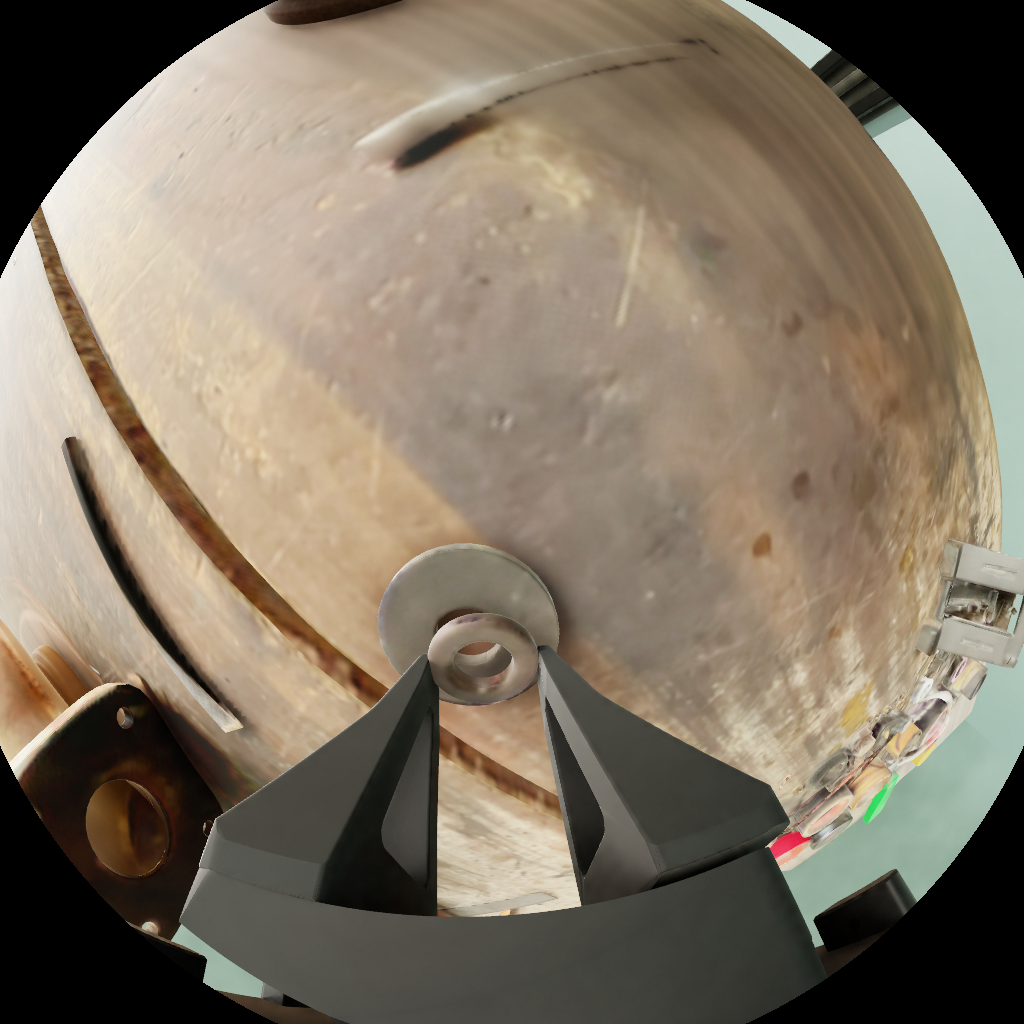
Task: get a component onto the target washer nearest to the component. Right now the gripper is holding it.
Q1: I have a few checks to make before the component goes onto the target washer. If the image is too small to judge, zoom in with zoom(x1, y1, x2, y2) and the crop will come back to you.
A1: zoom(300, 430, 630, 760)
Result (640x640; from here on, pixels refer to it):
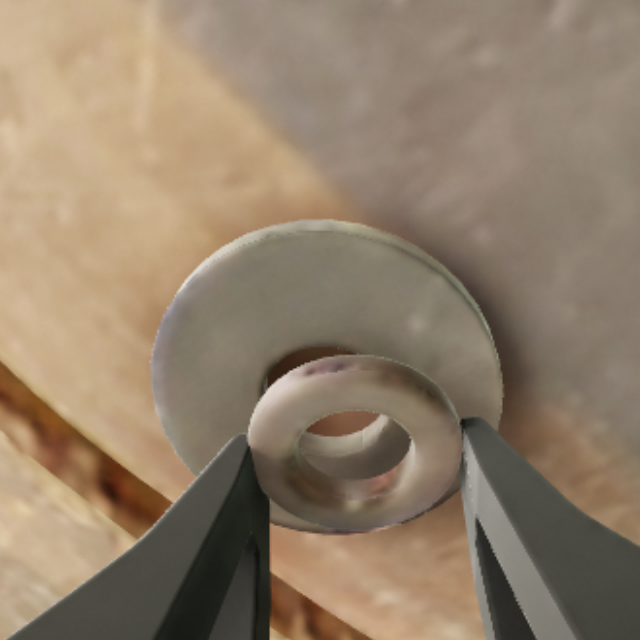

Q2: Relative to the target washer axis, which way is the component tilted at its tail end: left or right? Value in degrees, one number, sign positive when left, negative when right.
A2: -4

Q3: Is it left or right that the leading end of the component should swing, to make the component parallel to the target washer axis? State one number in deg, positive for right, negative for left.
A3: 4

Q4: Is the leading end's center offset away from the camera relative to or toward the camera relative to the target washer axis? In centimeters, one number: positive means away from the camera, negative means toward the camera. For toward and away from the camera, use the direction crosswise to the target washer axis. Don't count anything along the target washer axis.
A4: 0.04

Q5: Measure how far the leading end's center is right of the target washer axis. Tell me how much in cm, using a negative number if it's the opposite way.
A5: 0.47

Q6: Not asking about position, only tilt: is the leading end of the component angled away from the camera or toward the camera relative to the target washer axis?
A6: Toward

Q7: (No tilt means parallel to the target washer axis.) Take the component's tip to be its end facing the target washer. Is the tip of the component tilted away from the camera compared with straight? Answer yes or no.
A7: no
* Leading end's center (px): [354, 438]
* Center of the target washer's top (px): [325, 404]
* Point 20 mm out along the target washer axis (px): [314, 488]
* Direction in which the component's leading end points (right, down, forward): [-0.09, -0.36, 0.93]
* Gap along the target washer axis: 0.76 cm
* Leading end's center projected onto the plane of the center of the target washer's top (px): [356, 409]
